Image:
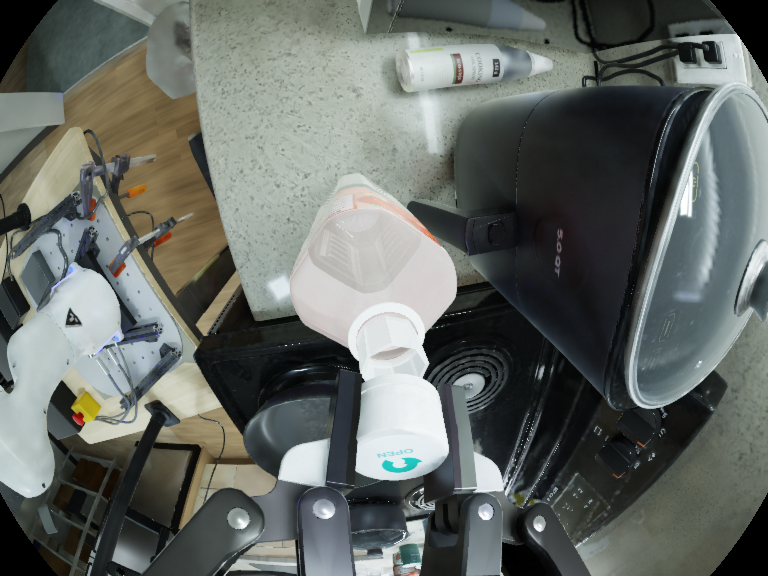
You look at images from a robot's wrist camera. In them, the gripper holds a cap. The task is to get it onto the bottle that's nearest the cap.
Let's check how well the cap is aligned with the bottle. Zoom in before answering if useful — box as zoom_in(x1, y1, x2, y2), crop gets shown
zoom_in(290, 310, 470, 490)
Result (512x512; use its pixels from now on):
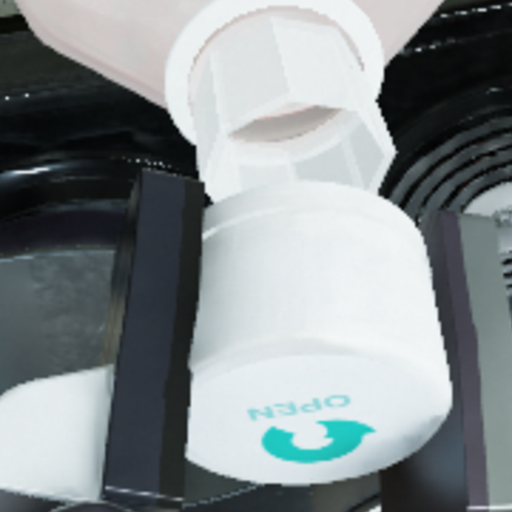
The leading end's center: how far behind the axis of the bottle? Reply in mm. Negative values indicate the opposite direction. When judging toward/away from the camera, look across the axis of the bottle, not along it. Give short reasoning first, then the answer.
Leading end at (296, 272), bottle at (299, 169)
Gap along the axis ≈ 13.4 mm
Pushed straight on, it lands at (281, 197)
Its miss has a component of 23.6 px away from the viewer
Scale that way ≈ 5.59 px/mm
Offset = 23.6 / 5.59 = 4.2 mm
So: 4.2
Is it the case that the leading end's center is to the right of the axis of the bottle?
no
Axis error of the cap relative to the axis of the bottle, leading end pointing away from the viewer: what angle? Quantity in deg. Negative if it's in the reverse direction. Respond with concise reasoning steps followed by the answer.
If it were straight, the cap would be seen about 49° from end-on
It's seen about 50° from end-on
Its tail end leans 50 - 49 = 1° away from the viewer, so its leading end points toward the viewer
So: -1
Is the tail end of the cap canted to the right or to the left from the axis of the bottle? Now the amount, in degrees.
4° left
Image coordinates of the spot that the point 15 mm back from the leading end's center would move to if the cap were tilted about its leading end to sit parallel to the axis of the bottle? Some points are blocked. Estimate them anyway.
(317, 373)
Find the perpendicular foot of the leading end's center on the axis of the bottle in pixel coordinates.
(316, 244)
